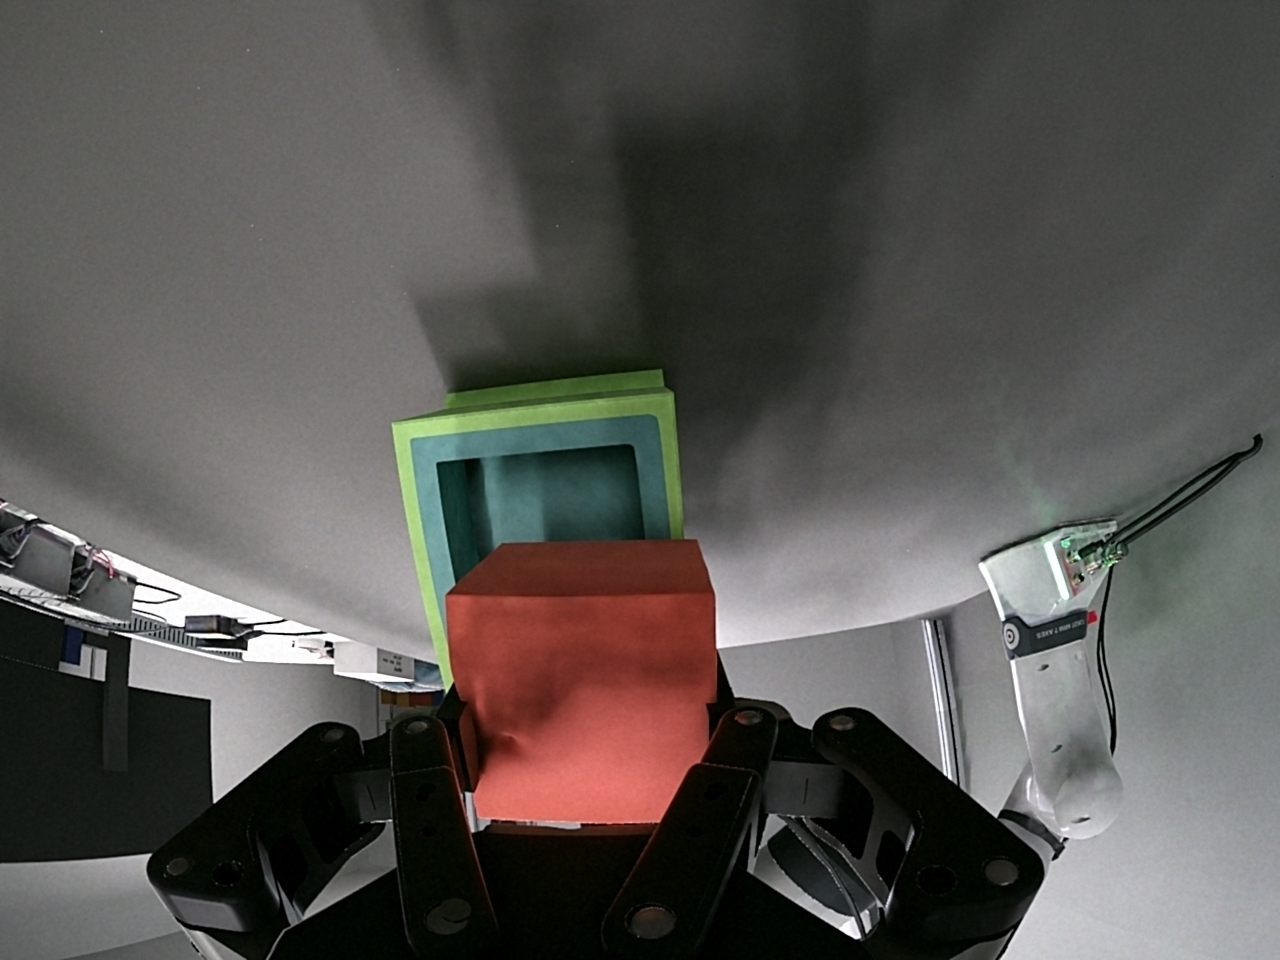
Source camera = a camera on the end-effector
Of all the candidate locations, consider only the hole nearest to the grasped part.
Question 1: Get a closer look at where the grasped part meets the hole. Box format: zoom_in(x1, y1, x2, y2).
zoom_in(280, 380, 820, 920)
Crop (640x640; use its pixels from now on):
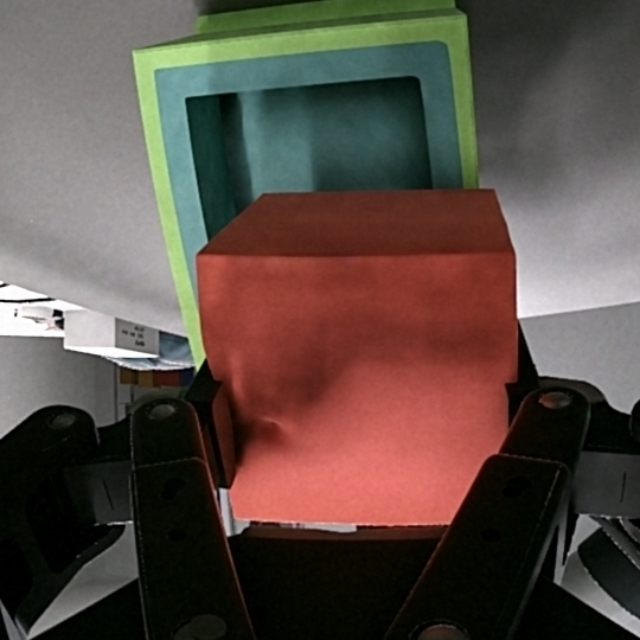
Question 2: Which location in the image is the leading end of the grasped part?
(384, 307)
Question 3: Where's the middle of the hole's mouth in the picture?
(314, 209)
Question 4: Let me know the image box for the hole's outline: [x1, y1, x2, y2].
[182, 74, 443, 323]
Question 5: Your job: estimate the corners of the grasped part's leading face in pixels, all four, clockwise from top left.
(260, 192), (498, 185), (498, 405), (283, 408)
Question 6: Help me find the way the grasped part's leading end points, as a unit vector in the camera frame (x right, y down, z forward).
[-0.01, -0.12, 0.99]
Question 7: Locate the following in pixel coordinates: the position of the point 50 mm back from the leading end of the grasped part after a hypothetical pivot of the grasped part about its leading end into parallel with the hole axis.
(372, 420)
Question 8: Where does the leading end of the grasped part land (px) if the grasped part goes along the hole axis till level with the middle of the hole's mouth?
(385, 298)
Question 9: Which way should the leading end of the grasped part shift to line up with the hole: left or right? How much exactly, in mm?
Left, 24.3 mm
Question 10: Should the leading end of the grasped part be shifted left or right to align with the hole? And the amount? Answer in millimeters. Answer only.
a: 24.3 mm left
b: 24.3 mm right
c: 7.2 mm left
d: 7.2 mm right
a
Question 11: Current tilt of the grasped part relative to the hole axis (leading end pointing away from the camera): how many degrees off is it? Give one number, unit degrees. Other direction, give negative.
5
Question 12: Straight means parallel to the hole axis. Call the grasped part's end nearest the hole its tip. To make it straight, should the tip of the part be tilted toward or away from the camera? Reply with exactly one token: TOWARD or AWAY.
TOWARD
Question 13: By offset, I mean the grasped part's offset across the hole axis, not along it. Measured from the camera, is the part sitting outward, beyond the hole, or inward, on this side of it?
Outward
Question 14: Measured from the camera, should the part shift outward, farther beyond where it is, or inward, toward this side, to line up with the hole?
Inward
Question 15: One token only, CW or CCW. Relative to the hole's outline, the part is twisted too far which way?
CW
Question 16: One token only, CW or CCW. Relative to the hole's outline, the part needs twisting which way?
CCW
